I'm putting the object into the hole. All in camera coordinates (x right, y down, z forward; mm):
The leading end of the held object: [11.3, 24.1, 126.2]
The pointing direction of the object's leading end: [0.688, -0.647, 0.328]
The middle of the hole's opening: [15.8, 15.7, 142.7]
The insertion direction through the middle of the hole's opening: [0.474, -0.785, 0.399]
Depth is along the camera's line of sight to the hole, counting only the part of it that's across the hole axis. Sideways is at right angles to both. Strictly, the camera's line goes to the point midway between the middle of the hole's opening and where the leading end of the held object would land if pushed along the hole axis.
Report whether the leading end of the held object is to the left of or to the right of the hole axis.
Right
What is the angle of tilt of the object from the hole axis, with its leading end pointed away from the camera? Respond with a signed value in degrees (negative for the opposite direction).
-1
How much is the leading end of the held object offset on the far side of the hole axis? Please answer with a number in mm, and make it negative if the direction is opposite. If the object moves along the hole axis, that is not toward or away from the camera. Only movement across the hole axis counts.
-11
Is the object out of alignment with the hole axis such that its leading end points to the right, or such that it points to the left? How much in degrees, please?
15° right
